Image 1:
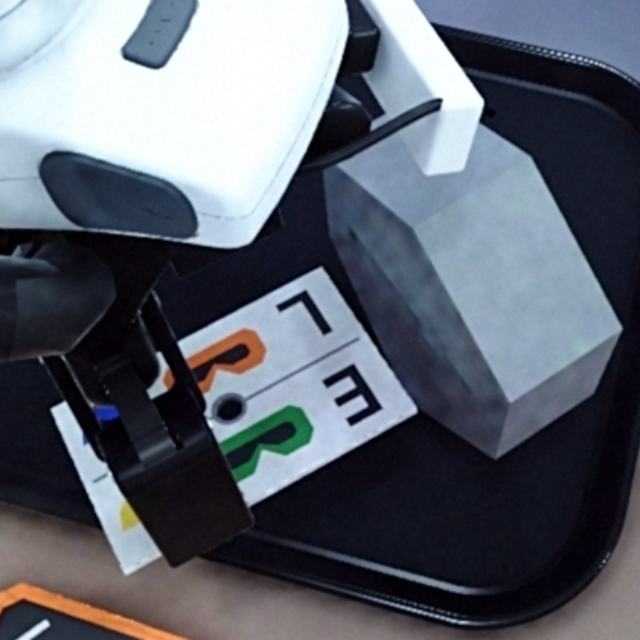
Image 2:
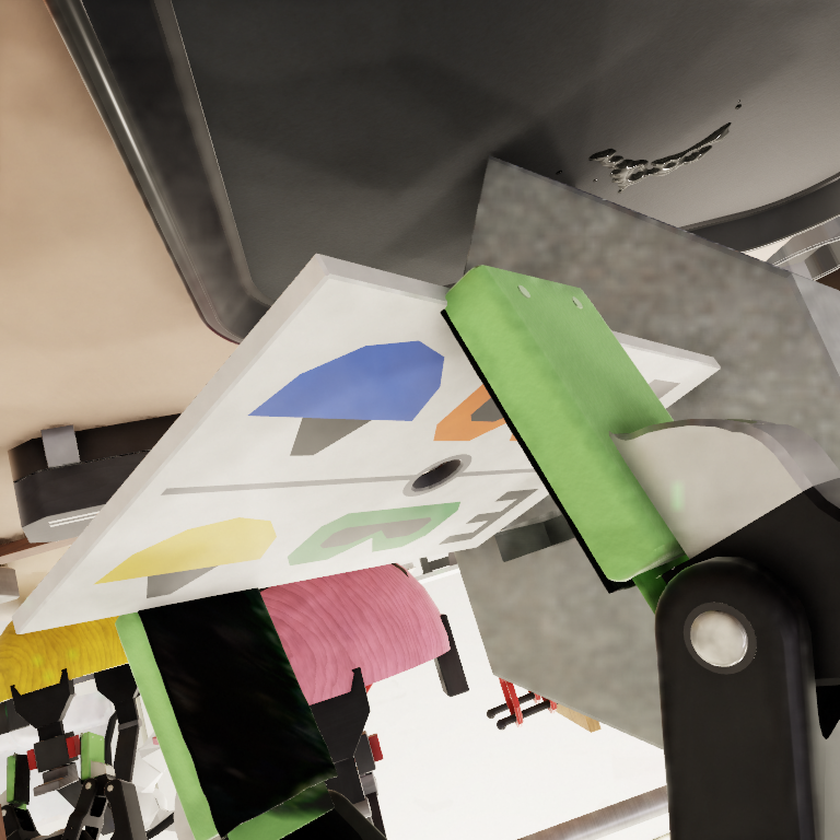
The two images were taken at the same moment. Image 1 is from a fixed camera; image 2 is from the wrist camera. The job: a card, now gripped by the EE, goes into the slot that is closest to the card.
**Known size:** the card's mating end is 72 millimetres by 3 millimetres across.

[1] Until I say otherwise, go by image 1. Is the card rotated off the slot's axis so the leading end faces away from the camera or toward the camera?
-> Toward
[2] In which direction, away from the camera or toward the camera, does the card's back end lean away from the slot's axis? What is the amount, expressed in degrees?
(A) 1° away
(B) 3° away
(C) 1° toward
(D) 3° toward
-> B
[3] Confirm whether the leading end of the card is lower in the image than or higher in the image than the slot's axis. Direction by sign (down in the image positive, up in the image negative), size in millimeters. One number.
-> +0.1
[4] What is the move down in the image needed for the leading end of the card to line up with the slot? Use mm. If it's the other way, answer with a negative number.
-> -0.1
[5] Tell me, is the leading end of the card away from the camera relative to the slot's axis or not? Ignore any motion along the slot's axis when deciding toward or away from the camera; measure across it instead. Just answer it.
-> Yes
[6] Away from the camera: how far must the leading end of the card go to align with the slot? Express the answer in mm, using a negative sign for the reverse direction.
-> -11.1
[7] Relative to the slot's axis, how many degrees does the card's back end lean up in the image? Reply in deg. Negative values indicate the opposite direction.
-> +4
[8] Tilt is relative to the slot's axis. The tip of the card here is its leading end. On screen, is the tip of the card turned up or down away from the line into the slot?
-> down
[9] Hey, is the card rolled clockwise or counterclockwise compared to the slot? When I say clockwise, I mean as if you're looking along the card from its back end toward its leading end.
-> Counterclockwise
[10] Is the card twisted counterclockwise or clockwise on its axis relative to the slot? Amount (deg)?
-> 13° counterclockwise
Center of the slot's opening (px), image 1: (408, 310)
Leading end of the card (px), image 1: (367, 336)
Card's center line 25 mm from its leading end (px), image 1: (305, 369)
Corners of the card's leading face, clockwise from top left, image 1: (321, 266), (416, 407), (417, 411), (323, 271)
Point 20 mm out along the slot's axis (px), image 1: (361, 339)
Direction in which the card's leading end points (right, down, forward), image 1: [0.87, -0.46, 0.18]
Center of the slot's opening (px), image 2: (619, 503)
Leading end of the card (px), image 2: (583, 461)
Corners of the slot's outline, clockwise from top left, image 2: (493, 533), (768, 427), (784, 464), (503, 562)
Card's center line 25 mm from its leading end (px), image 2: (525, 464)
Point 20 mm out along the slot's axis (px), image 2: (575, 513)
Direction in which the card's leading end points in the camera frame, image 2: [0.62, 0.02, 0.78]
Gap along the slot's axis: 15.3 mm
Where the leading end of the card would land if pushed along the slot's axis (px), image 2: (615, 457)
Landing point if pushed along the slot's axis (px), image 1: (402, 314)
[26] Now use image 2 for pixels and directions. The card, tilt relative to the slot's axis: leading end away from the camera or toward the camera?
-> Away
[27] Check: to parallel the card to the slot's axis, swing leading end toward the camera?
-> Yes
